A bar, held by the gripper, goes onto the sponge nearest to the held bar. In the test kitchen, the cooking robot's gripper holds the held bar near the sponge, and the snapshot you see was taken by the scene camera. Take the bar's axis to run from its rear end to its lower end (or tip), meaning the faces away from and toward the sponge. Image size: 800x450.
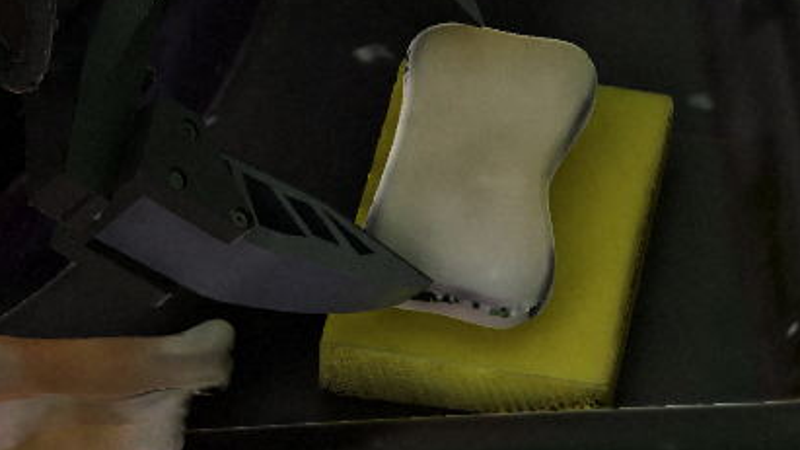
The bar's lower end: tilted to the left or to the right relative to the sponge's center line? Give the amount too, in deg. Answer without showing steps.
Left, 3 degrees

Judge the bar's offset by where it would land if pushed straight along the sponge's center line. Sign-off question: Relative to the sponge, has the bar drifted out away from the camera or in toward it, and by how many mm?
In toward the camera, 2.3 mm

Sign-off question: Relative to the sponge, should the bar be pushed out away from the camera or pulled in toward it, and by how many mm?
Out away from the camera, 2.3 mm

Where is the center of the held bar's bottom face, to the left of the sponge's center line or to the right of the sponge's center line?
Left

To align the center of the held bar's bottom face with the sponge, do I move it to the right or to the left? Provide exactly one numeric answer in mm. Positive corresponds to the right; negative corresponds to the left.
6.8

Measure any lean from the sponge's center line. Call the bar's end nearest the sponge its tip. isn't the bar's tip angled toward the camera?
no

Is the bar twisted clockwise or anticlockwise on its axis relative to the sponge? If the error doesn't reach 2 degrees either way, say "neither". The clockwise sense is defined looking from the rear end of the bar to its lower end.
neither

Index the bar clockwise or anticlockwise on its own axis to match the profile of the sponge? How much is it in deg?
0 degrees

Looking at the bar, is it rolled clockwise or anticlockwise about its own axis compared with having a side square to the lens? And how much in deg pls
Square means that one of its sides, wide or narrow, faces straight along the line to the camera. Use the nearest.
Clockwise, 5 degrees

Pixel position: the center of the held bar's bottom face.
(475, 194)

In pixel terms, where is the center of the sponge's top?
(502, 214)

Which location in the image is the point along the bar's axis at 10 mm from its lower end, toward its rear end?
(478, 167)

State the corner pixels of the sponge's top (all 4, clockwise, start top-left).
(399, 52), (680, 89), (609, 384), (317, 344)

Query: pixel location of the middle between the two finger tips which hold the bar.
(433, 176)

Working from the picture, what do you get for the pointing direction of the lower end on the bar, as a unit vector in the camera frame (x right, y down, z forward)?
[-0.10, 0.63, 0.77]

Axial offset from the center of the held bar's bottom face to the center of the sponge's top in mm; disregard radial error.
8.9 mm

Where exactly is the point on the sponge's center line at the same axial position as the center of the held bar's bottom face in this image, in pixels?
(503, 188)

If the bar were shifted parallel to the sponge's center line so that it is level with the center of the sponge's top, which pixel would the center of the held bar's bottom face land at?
(474, 220)

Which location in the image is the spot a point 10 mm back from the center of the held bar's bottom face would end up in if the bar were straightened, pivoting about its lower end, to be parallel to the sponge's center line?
(475, 164)

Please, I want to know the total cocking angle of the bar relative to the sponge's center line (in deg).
7 degrees

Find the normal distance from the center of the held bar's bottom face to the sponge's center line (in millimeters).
7.2 mm
